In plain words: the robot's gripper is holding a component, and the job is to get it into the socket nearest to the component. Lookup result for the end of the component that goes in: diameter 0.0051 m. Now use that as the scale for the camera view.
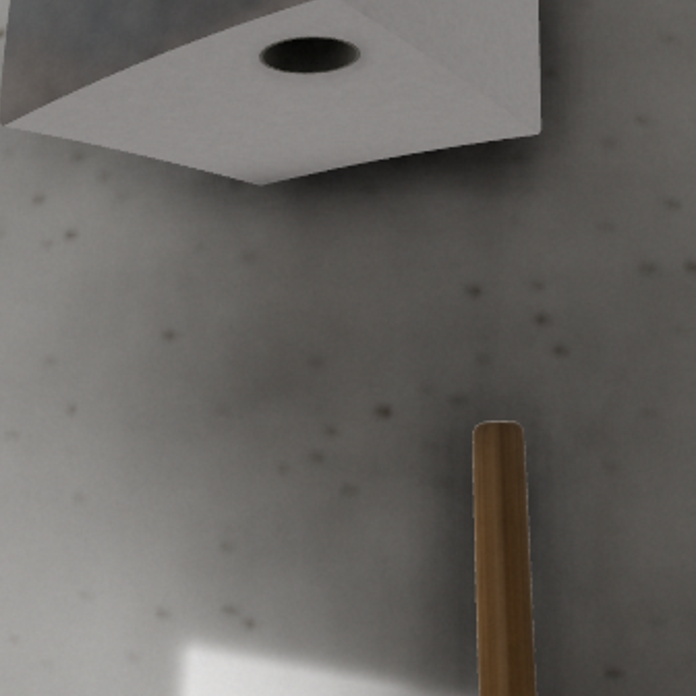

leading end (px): [498, 421]
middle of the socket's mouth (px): [309, 55]
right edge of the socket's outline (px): [356, 53]
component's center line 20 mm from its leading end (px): [506, 656]
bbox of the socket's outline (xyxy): [263, 37, 356, 72]
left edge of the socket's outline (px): [263, 59]
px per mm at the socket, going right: 14.1
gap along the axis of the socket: 27.5 mm
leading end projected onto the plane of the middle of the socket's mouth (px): [492, 98]
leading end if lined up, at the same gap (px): [313, 431]
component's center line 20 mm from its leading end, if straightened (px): [504, 659]

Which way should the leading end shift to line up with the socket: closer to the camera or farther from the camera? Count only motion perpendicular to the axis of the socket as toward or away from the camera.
closer

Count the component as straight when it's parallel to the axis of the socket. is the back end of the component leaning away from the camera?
yes

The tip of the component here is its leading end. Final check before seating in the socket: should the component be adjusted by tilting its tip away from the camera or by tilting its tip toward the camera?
It should be adjusted by tilting its tip 2.3° away from the camera.
